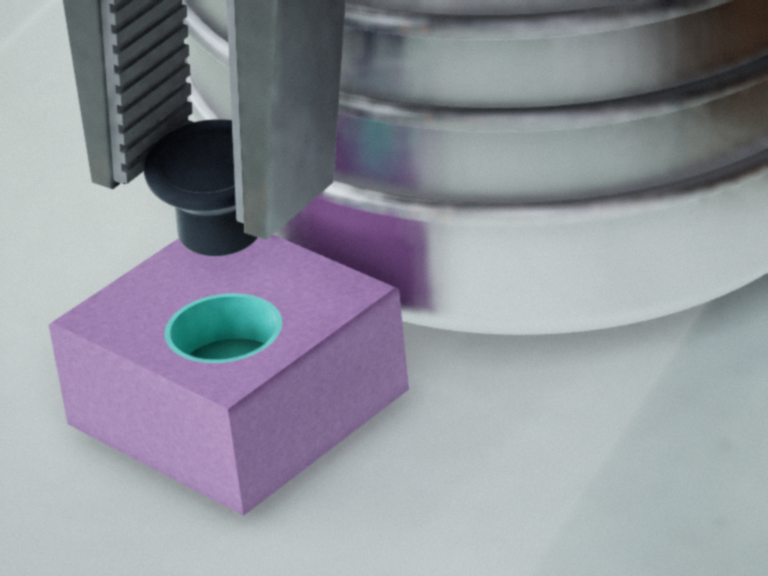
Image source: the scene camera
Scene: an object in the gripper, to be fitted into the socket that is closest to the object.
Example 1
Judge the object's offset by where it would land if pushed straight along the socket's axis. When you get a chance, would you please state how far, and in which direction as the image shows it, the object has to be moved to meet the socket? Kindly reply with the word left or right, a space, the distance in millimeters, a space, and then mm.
left 2.1 mm
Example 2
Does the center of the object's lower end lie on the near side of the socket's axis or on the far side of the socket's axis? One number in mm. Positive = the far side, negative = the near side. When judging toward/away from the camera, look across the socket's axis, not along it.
+0.6
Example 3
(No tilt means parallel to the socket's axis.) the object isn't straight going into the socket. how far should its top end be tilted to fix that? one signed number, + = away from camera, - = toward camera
+6.6°
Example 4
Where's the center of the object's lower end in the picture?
[220, 229]
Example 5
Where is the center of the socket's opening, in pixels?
[223, 327]
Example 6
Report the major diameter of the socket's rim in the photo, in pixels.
108
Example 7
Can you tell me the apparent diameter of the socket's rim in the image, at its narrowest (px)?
62
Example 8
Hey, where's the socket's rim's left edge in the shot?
[170, 335]
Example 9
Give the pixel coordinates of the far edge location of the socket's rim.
[219, 297]
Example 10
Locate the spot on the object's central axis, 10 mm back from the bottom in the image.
[214, 188]
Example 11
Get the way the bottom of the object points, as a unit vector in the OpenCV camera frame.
[0.08, 0.75, 0.66]
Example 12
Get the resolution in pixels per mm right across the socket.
5.2
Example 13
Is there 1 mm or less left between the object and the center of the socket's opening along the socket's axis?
No
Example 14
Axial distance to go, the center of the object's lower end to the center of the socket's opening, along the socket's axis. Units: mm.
22.2 mm
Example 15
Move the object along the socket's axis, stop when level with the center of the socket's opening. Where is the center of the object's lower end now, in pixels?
[234, 324]
